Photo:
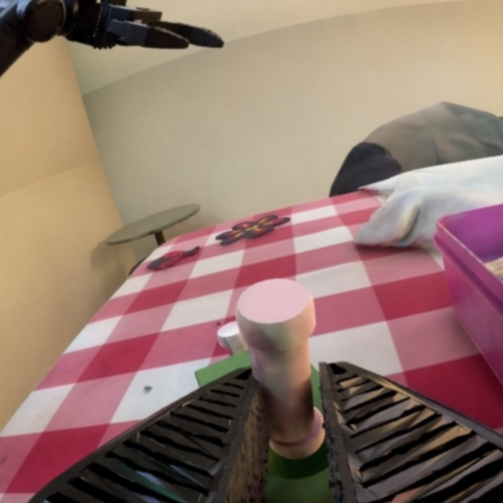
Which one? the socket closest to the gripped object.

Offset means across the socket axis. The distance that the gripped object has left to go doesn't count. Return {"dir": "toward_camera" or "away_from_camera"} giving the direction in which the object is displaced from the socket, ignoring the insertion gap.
{"dir": "away_from_camera"}
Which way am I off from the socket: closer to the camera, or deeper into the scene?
Deeper into the scene.
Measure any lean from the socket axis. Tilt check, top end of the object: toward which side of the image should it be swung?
Left
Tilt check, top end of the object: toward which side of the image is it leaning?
Right
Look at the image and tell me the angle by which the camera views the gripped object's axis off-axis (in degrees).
34°
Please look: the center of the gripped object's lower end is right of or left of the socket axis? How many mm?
0 mm
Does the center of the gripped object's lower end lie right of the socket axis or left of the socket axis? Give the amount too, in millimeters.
0 mm
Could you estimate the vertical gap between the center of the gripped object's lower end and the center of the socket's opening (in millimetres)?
2 mm
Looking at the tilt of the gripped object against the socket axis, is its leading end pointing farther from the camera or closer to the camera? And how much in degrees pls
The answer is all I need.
Farther, 15°
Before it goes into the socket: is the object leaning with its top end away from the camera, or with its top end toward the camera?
toward
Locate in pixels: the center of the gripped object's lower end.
[296, 437]
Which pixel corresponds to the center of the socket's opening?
[301, 448]
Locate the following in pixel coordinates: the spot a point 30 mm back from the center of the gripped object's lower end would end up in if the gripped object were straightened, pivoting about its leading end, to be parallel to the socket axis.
[256, 321]
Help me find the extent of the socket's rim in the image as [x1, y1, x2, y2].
[262, 421, 342, 479]
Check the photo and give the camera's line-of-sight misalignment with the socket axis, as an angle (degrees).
47°
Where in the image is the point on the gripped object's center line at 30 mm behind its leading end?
[281, 341]
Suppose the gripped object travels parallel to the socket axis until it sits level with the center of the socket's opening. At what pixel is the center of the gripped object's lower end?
[298, 444]
